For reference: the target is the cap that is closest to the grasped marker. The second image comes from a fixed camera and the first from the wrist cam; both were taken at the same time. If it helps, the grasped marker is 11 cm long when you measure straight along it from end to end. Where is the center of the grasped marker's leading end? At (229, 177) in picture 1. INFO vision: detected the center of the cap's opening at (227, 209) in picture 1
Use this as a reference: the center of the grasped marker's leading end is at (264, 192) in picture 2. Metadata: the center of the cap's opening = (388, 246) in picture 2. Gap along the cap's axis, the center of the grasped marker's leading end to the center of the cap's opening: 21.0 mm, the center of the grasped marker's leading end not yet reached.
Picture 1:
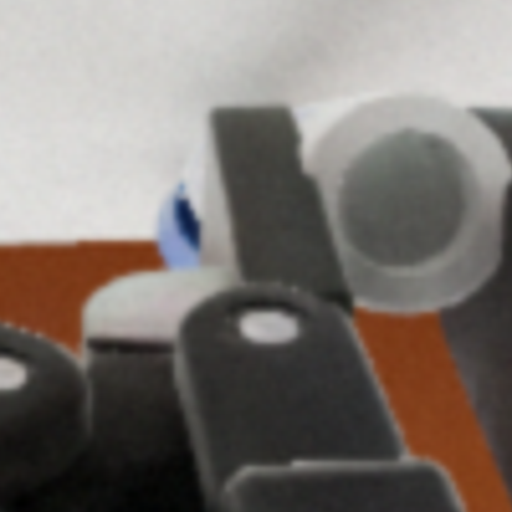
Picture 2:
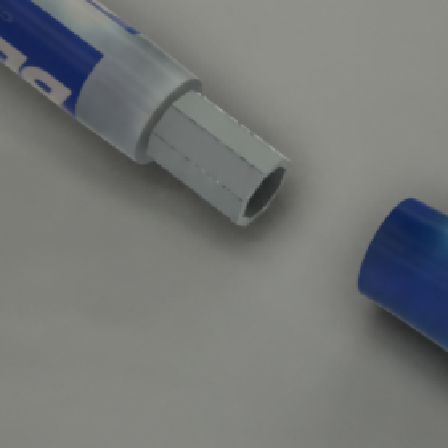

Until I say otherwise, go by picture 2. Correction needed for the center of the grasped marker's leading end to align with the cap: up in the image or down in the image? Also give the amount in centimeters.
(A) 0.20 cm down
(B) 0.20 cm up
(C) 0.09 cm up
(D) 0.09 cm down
B
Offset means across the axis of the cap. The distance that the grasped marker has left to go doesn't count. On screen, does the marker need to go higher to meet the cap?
Yes
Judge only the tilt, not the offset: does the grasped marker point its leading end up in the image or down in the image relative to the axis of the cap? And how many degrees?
7.3° down
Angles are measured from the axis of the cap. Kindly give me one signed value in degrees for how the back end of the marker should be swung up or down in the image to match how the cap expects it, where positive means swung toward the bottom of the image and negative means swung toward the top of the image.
+7.3°
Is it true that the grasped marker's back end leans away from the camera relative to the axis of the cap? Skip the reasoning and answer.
no
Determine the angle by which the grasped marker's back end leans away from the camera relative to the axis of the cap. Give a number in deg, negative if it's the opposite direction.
-7.6
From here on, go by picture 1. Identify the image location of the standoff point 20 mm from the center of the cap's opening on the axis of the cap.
(240, 188)
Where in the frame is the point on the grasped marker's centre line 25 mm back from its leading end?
(255, 181)
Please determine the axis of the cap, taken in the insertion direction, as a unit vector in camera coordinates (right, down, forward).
[0.01, 0.14, 0.99]
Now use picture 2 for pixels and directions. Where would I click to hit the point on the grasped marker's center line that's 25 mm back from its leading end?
(140, 99)
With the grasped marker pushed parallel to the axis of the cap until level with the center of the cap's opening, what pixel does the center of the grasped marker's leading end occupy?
(382, 259)
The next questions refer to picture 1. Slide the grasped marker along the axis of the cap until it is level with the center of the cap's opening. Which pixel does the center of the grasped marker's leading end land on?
(217, 200)
